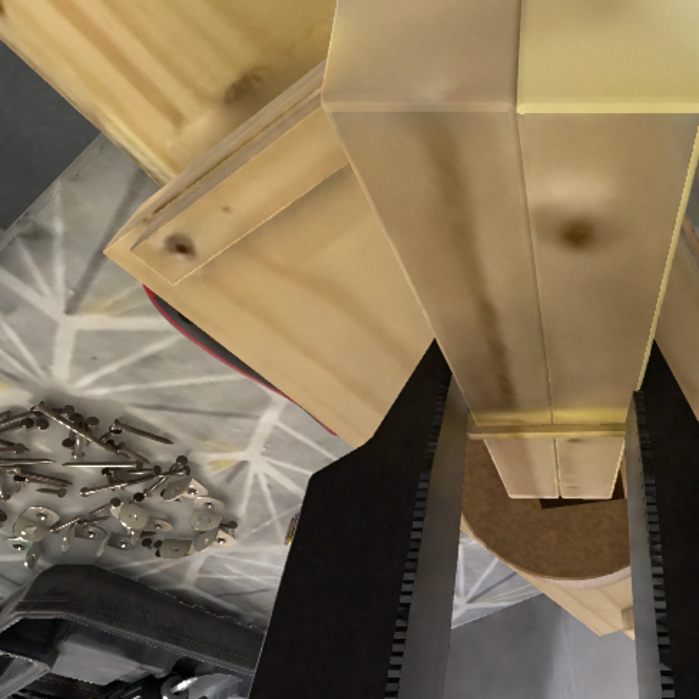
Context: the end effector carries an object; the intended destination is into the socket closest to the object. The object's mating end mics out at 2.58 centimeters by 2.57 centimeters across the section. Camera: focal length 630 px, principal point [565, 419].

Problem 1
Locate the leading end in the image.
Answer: [556, 444]

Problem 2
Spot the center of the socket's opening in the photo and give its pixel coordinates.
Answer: [570, 452]

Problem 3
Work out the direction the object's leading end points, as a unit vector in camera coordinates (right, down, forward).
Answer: [0.01, 0.32, 0.95]

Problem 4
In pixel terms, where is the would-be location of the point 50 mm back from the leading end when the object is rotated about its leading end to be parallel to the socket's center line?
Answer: [527, 360]

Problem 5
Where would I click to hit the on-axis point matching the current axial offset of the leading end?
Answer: [565, 435]

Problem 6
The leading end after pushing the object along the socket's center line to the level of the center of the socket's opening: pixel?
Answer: [561, 460]

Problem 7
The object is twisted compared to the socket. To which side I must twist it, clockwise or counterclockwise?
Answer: Counterclockwise

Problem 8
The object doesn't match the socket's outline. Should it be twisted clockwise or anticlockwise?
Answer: anticlockwise

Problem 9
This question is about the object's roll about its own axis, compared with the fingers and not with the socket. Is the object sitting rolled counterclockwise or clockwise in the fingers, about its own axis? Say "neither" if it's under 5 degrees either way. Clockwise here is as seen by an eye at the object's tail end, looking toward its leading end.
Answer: neither

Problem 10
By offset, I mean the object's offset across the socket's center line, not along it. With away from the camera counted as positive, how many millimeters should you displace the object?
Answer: 1.5 mm

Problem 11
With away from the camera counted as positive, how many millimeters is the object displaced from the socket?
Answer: -1.5 mm
